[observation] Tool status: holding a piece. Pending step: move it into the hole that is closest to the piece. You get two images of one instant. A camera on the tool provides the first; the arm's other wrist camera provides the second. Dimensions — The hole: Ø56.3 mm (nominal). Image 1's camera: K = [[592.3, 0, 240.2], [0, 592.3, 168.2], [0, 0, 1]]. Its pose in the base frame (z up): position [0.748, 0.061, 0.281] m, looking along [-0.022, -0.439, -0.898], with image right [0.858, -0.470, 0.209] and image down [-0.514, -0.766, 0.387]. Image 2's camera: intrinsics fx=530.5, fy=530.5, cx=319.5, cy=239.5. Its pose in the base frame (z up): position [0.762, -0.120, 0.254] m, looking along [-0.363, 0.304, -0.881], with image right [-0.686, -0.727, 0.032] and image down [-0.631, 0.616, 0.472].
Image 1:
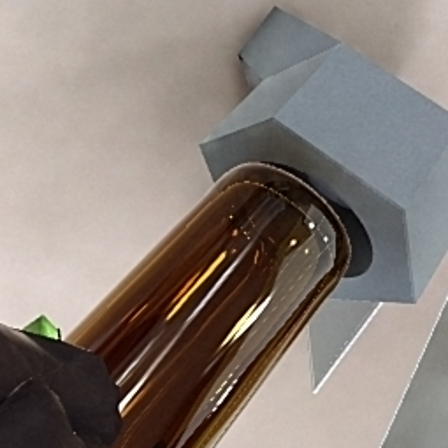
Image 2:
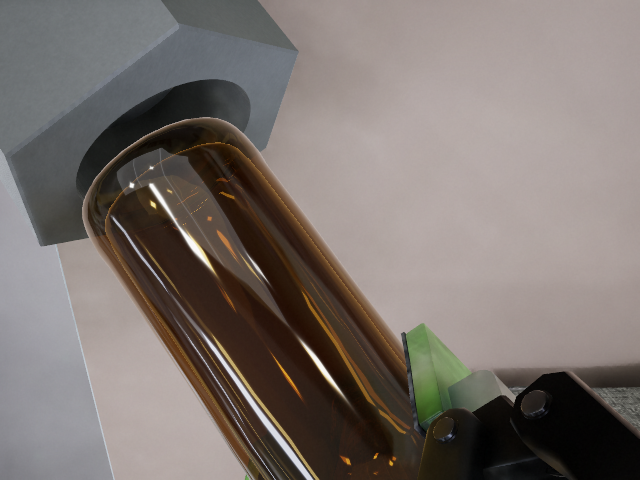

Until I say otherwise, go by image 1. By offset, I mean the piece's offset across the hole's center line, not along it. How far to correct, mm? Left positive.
-5 mm

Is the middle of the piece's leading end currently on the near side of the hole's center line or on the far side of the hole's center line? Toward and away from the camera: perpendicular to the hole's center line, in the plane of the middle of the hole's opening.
Near side

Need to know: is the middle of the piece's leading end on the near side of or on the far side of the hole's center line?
Near side

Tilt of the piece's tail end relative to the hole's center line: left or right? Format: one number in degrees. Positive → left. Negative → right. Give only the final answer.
2

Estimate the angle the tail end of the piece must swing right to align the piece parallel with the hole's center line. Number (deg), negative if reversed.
2

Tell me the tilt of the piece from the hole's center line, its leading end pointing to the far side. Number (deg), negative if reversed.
-2

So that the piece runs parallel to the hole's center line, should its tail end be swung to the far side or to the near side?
Near side
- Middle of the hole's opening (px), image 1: [301, 222]
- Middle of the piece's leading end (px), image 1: [291, 214]
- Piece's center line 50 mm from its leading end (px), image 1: [198, 322]
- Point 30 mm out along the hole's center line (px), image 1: [253, 284]
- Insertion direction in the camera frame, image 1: [0.59, -0.64, 0.49]
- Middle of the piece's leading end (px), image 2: [159, 171]
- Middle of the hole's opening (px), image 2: [170, 151]
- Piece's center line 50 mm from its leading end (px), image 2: [257, 307]
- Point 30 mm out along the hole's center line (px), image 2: [226, 231]
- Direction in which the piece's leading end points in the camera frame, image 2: [-0.59, -0.79, 0.16]
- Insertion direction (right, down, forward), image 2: [-0.58, -0.79, 0.20]
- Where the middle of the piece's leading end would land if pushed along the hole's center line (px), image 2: [155, 164]
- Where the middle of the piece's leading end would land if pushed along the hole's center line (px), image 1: [295, 209]
